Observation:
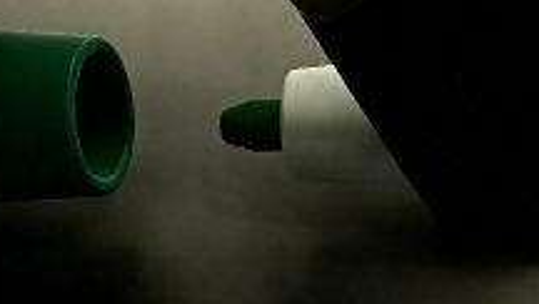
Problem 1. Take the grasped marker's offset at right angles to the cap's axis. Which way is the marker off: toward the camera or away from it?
Away from the camera, 3 mm.

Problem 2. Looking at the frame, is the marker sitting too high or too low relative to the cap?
Too low

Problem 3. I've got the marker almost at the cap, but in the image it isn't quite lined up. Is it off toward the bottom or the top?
bottom
